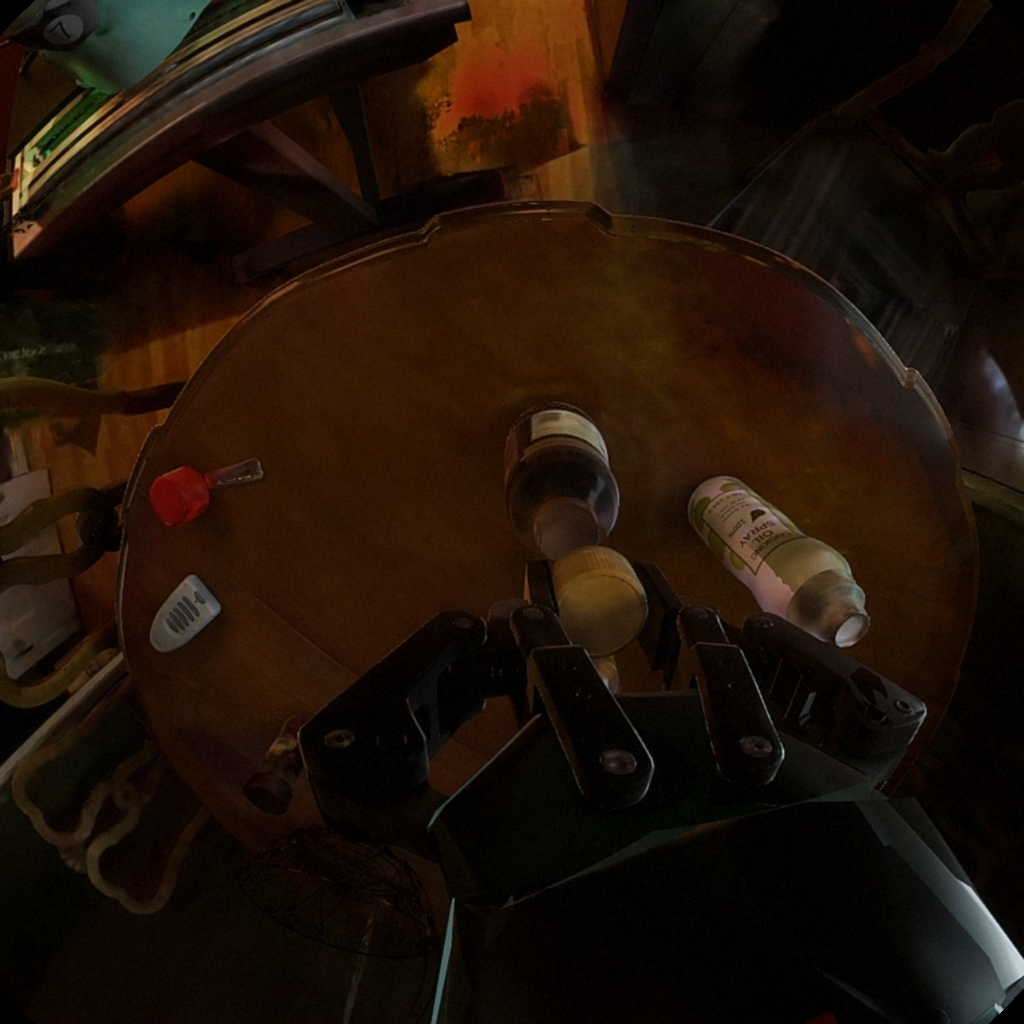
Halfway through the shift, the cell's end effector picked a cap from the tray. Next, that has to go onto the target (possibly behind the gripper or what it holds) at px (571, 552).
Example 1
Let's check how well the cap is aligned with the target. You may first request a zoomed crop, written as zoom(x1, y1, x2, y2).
zoom(500, 480, 690, 670)
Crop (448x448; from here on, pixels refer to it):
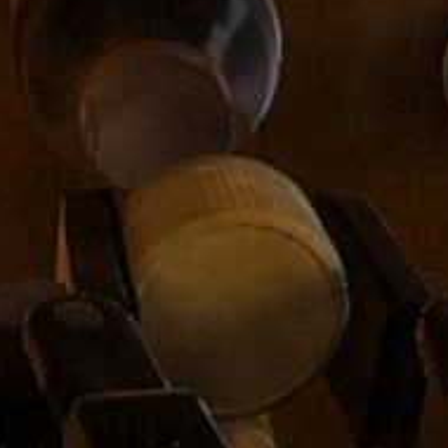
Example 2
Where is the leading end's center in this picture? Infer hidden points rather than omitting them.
(212, 261)
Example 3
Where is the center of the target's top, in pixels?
(169, 170)
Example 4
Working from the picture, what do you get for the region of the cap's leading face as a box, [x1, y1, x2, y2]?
[102, 155, 320, 359]
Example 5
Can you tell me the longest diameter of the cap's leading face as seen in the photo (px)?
223 px
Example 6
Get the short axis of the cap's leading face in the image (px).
199 px
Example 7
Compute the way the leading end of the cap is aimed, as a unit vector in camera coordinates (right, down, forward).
[0.00, -0.27, 0.96]
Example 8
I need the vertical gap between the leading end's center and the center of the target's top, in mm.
12 mm
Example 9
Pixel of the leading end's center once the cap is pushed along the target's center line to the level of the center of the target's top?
(204, 224)
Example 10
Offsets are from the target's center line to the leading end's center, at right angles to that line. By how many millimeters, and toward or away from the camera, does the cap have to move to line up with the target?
10 mm toward the camera.
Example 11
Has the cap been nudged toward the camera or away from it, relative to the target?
Away from it
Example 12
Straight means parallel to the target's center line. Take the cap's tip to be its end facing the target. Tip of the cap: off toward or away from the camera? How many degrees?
Away, 2.3°
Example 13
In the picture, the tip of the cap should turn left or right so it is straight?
right
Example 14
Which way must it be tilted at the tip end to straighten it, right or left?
right
